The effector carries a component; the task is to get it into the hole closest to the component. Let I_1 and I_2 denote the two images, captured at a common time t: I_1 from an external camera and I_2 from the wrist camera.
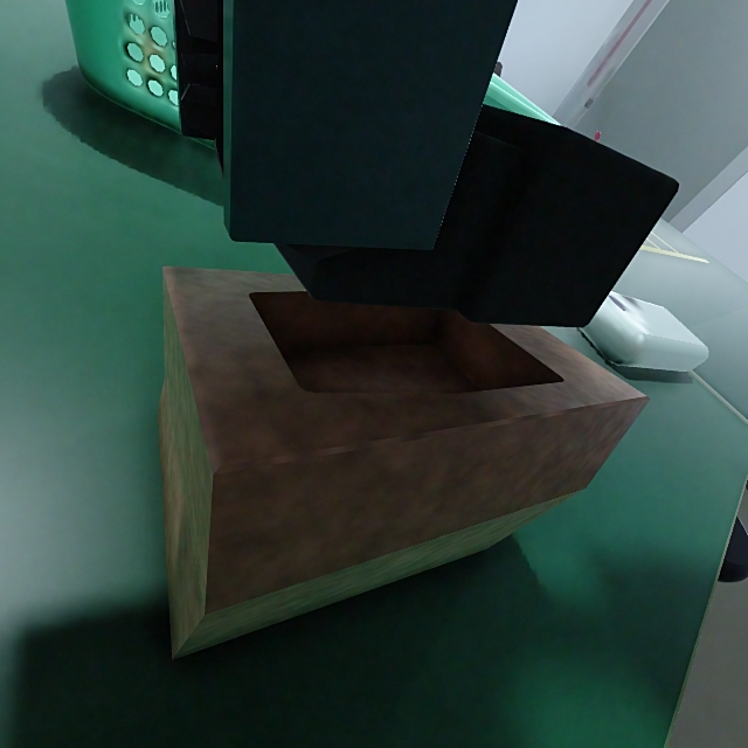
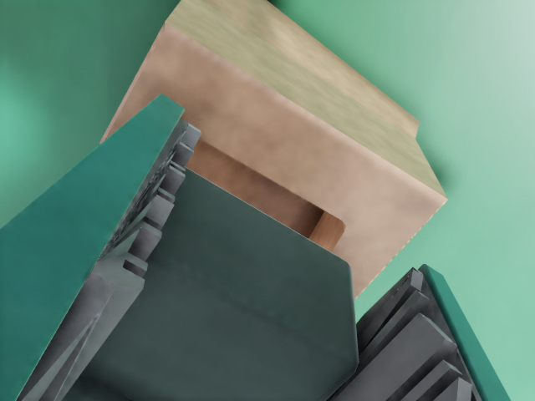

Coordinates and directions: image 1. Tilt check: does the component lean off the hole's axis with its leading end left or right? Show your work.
Leading end at (417, 268)
10 mm back along its center line: (436, 221)
If it were straight, that would be at (432, 219)
The difference has a component of 3.5 px right
At about 5.1 px/mm, that's 3.5 / 5.1 = 0.7 mm
Its back end leans asin(0.7 / 10) = 4° that way, so its leading end points left
Answer: Left
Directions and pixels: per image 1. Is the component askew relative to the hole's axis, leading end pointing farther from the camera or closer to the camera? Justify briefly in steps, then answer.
If it were straight, the component would be seen about 75° from end-on
It's seen about 74° from end-on
Its back end leans 75 - 74 = 1° closer to the camera, so its leading end points farther from the camera
Answer: Farther
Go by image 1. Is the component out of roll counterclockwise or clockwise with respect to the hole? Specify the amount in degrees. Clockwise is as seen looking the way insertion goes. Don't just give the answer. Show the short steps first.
Across its leading end, its midline runs from (272, 249) to (516, 281)
Matched to the hole, that would run from (272, 248) to (516, 281)
So it's rolled about 0°
Answer: 0 deg
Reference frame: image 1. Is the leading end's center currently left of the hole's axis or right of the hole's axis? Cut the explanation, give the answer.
Left
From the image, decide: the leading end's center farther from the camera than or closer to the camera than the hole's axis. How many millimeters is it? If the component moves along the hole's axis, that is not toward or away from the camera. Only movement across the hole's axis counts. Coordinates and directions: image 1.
Closer, 3.6 mm
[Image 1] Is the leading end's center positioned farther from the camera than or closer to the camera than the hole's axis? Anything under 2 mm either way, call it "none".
Closer
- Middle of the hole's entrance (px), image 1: (404, 332)
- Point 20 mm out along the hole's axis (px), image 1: (430, 249)
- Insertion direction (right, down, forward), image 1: [-0.24, 0.83, 0.50]
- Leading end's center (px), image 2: (185, 319)
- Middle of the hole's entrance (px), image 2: (196, 284)
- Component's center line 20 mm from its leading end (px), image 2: (161, 399)
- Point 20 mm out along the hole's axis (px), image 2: (184, 346)
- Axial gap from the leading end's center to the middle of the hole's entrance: 16.4 mm
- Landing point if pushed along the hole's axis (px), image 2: (195, 270)
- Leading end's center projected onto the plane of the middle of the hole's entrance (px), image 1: (396, 337)
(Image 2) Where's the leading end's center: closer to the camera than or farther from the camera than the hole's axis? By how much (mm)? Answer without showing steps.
Closer, 3.7 mm
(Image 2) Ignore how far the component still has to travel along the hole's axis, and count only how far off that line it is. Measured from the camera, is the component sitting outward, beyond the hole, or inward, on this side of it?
Inward
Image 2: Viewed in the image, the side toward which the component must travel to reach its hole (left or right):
Right
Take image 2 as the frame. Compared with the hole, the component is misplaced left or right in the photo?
Left
